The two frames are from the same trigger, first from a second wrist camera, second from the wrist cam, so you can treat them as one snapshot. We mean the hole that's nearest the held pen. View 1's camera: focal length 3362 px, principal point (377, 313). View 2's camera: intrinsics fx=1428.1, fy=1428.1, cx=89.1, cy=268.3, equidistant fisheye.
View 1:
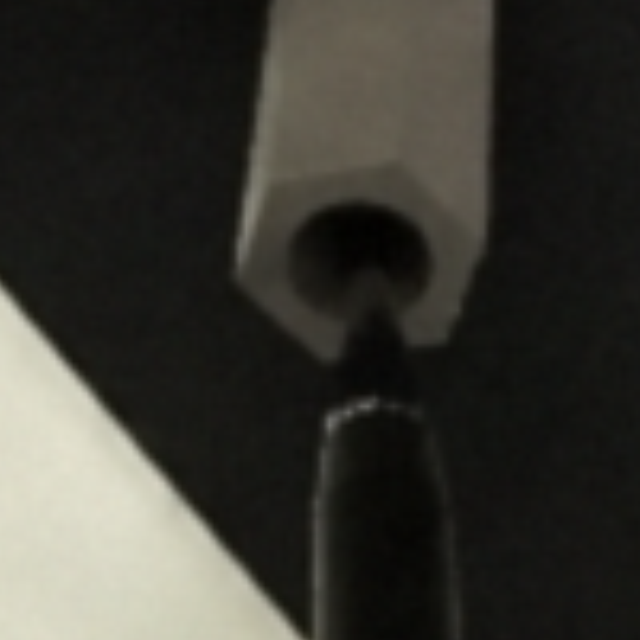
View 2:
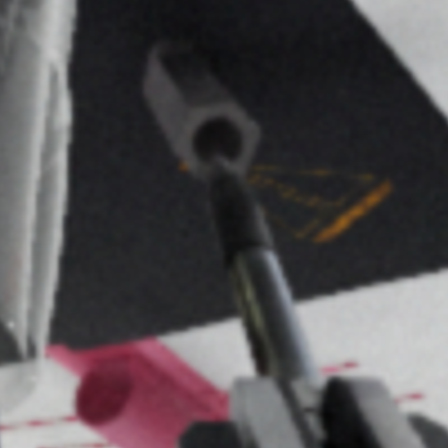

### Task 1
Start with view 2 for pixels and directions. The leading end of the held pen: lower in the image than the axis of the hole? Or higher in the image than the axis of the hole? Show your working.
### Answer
Leading end at (215, 158), hole at (217, 142)
Gap along the axis ≈ 4.8 mm
Pushed straight in, it lands at (212, 152)
Its miss has a component of 9.7 px down in the image
Scale that way ≈ 4.8 px/mm
Offset = 9.7 / 4.8 = 2.0 mm
=> lower
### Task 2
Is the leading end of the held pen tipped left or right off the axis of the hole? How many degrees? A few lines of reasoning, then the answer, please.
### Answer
Leading end at (215, 158)
50 mm back along its center line: (241, 234)
If it were straight, that would be at (262, 233)
The difference has a component of 20.4 px left
At about 5.93 px/mm, that's 20.4 / 5.93 = 3.4 mm
Its tail end leans asin(3.4 / 50) = 4° that way, so its leading end points right
=> right, 4°
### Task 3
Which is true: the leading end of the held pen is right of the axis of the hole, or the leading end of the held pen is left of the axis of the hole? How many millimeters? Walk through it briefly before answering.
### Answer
Leading end at (215, 158), hole at (217, 142)
Gap along the axis ≈ 4.8 mm
Pushed straight in, it lands at (212, 152)
Its miss has a component of 5.6 px left
Scale that way ≈ 4.89 px/mm
Offset = 5.6 / 4.89 = 1.1 mm
=> left, 1.1 mm
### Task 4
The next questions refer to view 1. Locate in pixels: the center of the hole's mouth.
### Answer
(359, 263)
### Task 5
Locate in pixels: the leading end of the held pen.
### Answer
(371, 277)
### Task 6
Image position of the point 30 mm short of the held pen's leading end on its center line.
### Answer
(383, 545)
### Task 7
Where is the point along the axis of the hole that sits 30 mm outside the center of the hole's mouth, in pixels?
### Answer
(337, 525)
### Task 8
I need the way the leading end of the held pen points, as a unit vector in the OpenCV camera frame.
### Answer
[-0.03, -0.56, 0.83]
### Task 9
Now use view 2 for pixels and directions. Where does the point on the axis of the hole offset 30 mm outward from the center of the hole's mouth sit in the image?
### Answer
(243, 181)
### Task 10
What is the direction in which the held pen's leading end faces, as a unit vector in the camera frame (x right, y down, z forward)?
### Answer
[0.00, -0.33, 0.95]
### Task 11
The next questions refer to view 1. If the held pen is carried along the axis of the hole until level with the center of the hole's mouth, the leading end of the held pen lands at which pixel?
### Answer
(374, 239)
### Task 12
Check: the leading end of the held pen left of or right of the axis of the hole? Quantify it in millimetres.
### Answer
right, 0.9 mm
